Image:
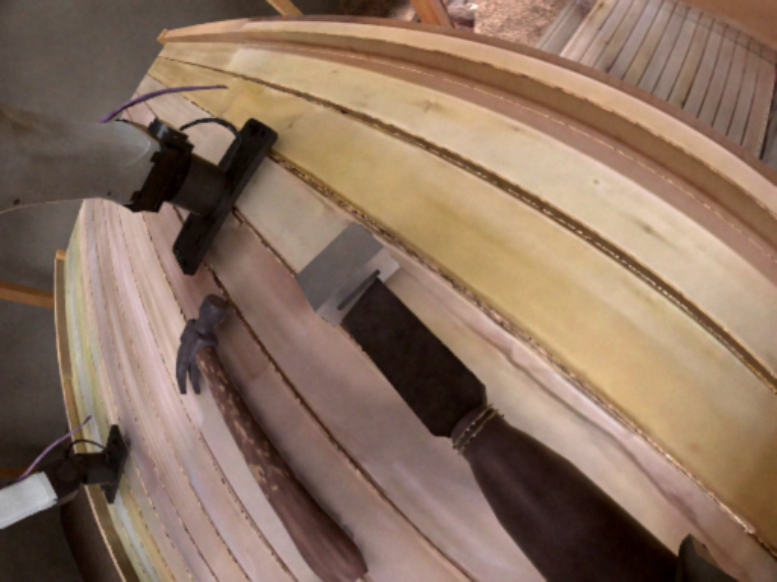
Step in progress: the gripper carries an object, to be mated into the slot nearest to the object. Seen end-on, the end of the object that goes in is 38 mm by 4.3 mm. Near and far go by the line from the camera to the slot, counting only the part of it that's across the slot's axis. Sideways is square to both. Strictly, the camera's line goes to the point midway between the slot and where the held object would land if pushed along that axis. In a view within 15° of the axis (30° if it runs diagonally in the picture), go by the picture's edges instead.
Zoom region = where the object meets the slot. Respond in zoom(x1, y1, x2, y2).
zoom(250, 220, 470, 440)
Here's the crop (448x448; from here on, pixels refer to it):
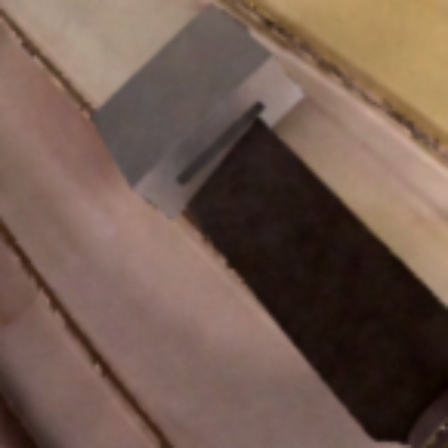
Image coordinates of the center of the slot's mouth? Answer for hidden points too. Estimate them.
[220, 143]
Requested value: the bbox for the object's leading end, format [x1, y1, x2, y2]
[185, 117, 258, 204]
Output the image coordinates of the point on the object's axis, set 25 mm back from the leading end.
[258, 202]
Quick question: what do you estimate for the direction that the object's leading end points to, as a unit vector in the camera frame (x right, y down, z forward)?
[-0.49, -0.47, 0.73]
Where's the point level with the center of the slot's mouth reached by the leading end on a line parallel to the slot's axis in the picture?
[216, 155]
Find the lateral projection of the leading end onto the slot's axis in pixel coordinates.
[225, 149]
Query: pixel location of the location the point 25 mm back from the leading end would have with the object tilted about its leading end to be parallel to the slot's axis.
[257, 204]
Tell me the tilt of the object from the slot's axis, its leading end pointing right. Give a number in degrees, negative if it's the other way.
-1
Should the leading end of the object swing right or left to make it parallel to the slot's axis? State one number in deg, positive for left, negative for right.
-1
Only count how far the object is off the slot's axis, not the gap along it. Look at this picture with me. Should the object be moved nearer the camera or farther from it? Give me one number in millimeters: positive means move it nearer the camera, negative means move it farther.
+3 mm
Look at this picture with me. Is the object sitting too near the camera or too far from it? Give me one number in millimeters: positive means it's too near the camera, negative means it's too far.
-3 mm
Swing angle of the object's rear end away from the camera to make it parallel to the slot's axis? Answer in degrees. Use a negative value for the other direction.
0
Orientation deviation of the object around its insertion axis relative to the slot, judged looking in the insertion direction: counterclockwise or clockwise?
counterclockwise
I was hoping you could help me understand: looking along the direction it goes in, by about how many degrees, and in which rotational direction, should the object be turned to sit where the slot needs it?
9° clockwise
